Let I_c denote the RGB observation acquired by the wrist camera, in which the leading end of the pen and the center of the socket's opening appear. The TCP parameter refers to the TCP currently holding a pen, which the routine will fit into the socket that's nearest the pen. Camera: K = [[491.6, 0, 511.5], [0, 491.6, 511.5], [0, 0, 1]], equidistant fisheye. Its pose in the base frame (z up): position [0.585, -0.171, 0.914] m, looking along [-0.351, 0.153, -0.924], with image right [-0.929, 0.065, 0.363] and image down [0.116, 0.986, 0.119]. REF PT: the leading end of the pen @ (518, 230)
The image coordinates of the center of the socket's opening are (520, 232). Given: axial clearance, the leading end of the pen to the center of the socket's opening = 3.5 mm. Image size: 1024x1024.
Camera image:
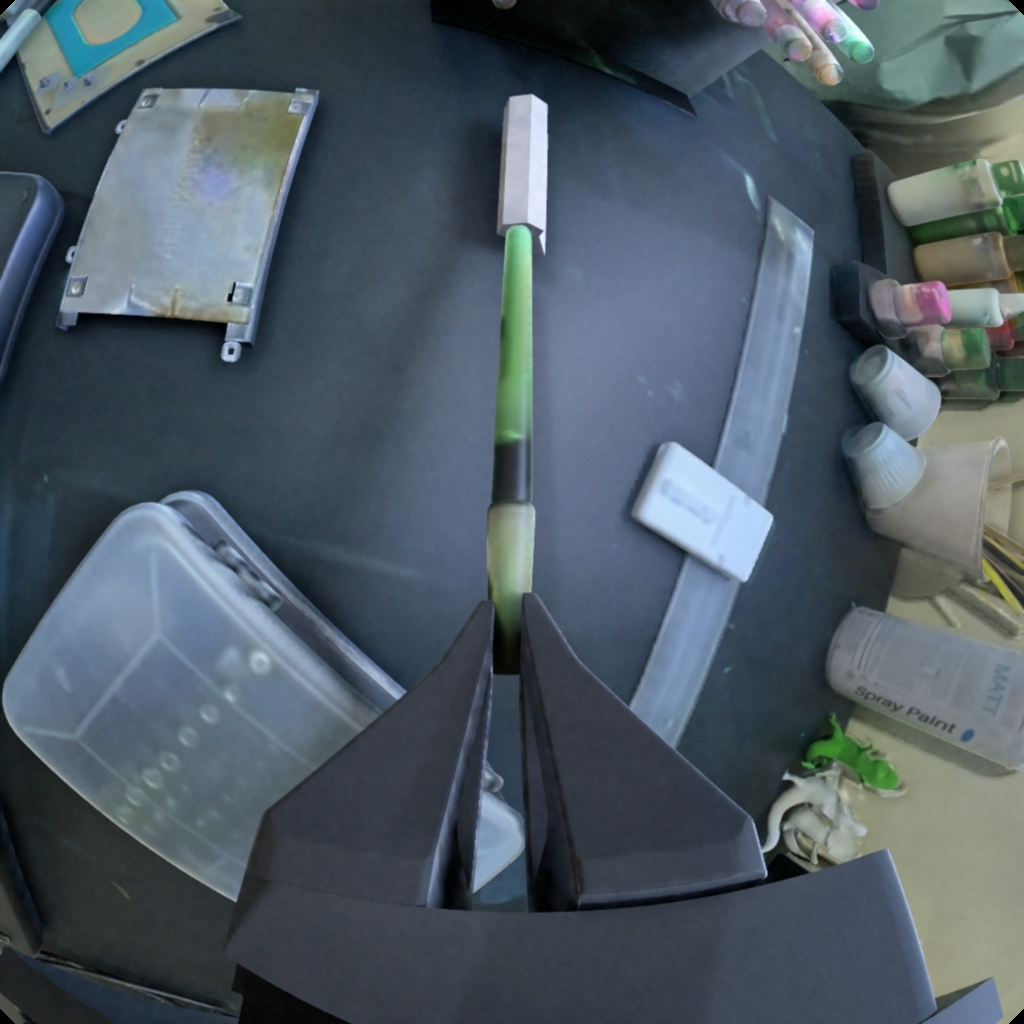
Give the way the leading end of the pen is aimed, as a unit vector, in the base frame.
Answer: [-0.22, -0.92, -0.32]
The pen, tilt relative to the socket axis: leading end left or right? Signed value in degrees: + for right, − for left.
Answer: 0
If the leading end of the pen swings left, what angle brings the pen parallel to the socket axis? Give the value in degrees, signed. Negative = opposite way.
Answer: 0
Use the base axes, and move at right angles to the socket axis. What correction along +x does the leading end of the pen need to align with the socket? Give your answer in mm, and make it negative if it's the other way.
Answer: -3.5
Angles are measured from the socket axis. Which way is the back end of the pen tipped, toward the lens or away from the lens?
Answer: Toward the lens
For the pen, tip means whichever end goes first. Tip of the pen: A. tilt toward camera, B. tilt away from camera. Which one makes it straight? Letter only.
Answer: A
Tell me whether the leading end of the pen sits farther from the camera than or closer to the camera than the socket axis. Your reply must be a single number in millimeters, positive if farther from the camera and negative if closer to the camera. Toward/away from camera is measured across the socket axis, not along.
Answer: -8.3
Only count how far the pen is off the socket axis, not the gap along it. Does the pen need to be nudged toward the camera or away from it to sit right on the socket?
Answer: Away from it
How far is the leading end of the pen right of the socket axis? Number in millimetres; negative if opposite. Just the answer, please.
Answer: -0.6
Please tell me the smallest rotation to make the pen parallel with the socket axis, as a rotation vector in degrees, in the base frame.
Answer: [-18, 2, 7]
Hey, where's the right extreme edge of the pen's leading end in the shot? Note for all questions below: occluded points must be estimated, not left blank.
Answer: (530, 231)
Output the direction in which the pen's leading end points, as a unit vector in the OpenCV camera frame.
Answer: [0.03, -0.97, 0.23]
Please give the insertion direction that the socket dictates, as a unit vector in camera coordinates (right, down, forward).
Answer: [0.04, -0.99, -0.11]
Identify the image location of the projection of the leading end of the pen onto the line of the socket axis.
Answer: (520, 241)
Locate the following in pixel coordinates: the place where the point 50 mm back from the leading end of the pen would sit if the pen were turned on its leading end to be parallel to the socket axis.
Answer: (513, 378)
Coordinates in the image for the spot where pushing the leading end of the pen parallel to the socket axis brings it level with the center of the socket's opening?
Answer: (519, 221)
